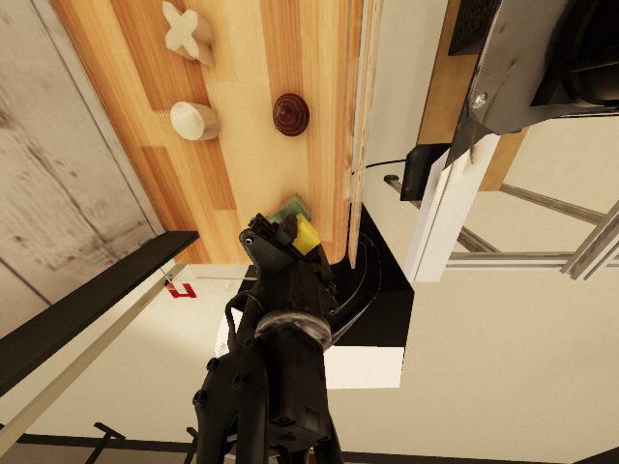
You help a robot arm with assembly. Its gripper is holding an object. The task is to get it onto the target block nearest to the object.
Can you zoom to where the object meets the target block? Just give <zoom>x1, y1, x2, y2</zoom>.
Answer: <zoom>240, 150, 380, 290</zoom>
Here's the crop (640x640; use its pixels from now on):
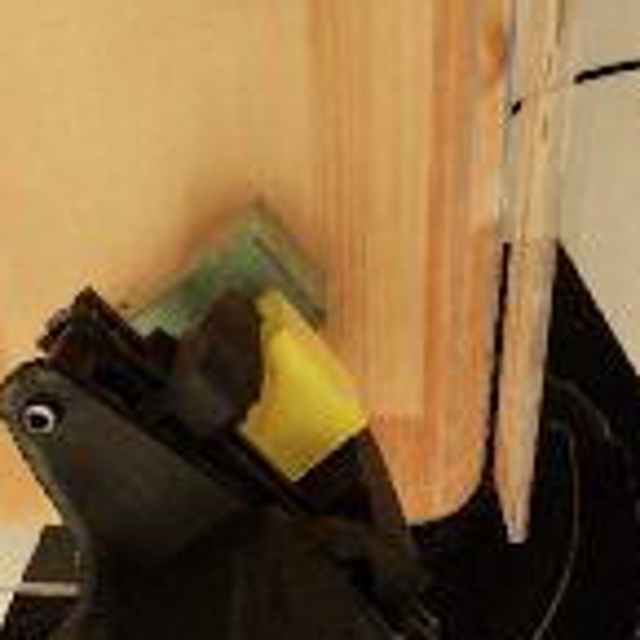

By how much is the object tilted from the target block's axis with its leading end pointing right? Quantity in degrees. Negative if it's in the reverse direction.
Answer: -9

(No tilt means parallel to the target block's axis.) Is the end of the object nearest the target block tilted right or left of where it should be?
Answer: left

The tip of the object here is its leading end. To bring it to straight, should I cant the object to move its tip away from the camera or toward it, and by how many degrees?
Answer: Tip toward the camera, 10°

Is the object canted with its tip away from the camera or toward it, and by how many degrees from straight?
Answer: Tip away from the camera, 10°
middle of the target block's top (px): (193, 347)
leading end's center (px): (266, 366)
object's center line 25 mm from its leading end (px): (277, 410)
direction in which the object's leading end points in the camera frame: [-0.15, -0.39, 0.91]
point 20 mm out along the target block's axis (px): (177, 389)
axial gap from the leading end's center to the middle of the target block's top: 3.6 mm
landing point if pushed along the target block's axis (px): (267, 359)
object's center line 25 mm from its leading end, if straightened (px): (254, 423)
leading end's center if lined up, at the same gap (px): (190, 354)
